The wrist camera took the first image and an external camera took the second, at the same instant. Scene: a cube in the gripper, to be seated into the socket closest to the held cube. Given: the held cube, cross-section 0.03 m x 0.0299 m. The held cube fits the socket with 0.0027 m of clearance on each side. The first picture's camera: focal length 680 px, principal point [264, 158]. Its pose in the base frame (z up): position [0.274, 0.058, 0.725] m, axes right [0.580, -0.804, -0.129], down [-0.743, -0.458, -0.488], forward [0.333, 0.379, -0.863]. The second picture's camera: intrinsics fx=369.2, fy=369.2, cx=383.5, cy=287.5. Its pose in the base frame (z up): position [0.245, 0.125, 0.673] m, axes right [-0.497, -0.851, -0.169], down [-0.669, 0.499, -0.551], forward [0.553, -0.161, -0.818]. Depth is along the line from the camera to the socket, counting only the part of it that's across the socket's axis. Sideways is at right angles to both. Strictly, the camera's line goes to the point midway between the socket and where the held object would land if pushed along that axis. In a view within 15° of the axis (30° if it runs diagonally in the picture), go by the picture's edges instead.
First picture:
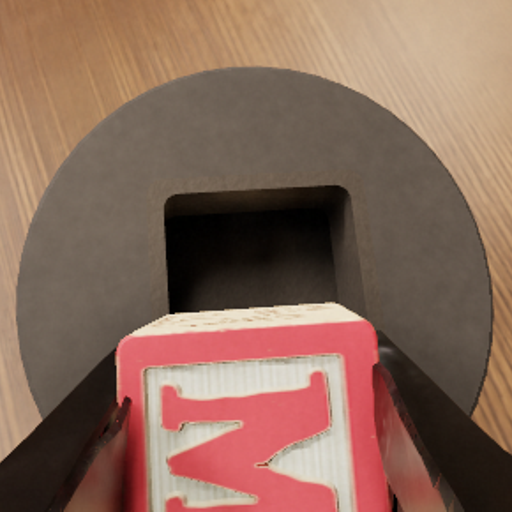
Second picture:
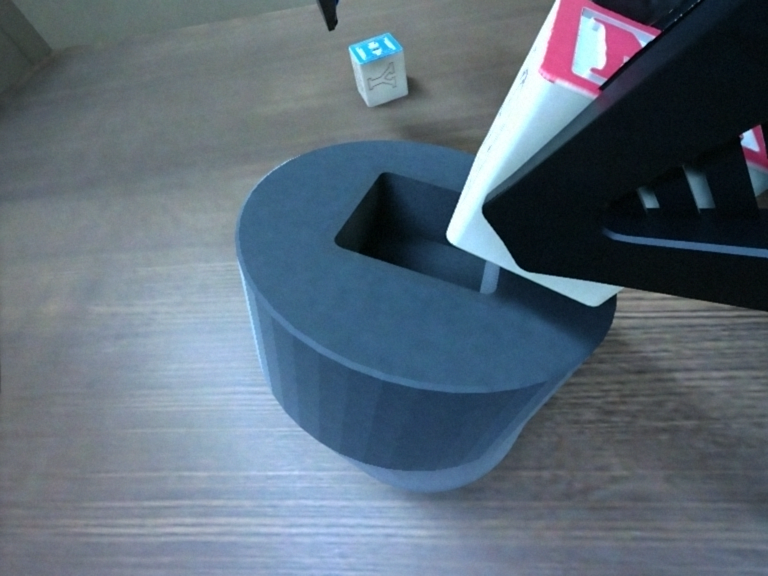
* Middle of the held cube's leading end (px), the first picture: [257, 406]
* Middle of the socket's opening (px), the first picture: [267, 284]
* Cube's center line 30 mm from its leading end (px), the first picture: [253, 462]
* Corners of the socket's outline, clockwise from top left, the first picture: [162, 194], [349, 184], [375, 376], [173, 398]
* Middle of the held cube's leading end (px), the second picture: [531, 221]
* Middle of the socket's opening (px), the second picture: [429, 223]
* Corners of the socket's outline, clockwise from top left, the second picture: [383, 170], [509, 206], [494, 297], [329, 244]
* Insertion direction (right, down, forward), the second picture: [-0.13, 0.69, 0.72]
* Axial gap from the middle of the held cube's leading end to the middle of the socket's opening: 10.9 mm
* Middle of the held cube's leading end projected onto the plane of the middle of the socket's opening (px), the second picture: [511, 261]
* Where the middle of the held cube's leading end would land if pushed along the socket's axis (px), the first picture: [249, 404]

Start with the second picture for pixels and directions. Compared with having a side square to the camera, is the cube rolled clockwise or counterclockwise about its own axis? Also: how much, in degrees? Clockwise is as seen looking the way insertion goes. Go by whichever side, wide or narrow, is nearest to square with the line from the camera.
Counterclockwise, 17°

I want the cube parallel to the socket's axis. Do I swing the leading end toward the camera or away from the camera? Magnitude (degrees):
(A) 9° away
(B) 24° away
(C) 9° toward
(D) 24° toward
C

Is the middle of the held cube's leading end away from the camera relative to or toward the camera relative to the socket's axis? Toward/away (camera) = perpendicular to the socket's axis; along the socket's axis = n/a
Toward
